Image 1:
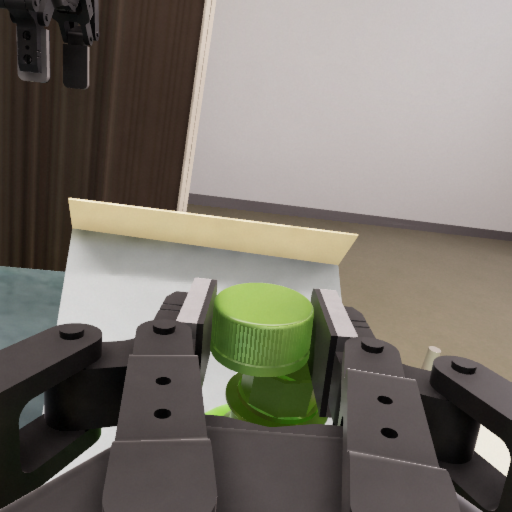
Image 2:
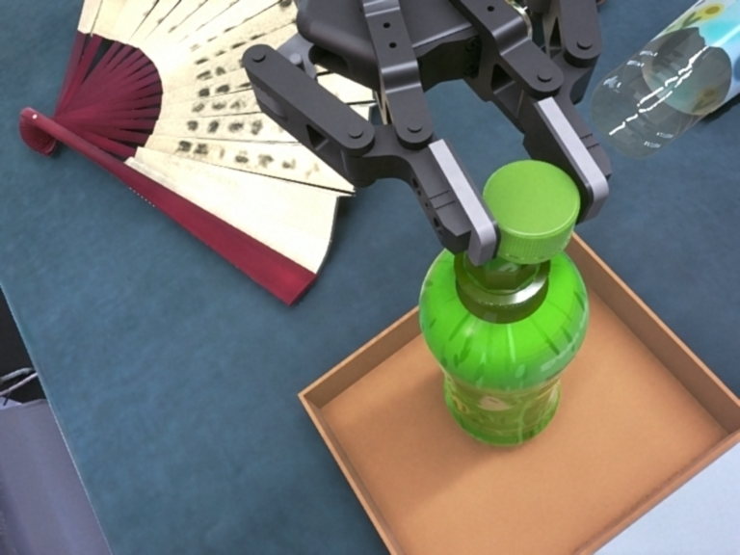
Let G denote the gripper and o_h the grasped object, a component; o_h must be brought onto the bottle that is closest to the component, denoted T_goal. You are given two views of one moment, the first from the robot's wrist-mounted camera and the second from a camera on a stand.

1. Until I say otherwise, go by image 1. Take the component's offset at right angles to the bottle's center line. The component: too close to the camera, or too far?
Too close

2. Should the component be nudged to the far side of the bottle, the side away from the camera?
Yes

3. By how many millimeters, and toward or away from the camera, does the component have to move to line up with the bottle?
3 mm away from the camera.

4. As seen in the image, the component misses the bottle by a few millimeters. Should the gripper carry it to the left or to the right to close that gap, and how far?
To the right, 9 mm

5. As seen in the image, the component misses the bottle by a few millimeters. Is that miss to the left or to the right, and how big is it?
To the left, 9 mm

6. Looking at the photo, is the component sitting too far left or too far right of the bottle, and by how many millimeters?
Too far left, 9 mm

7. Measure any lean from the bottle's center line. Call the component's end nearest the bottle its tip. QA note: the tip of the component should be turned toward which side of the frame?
Left

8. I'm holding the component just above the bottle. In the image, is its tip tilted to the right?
Yes

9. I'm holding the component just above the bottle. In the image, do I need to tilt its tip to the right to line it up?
No
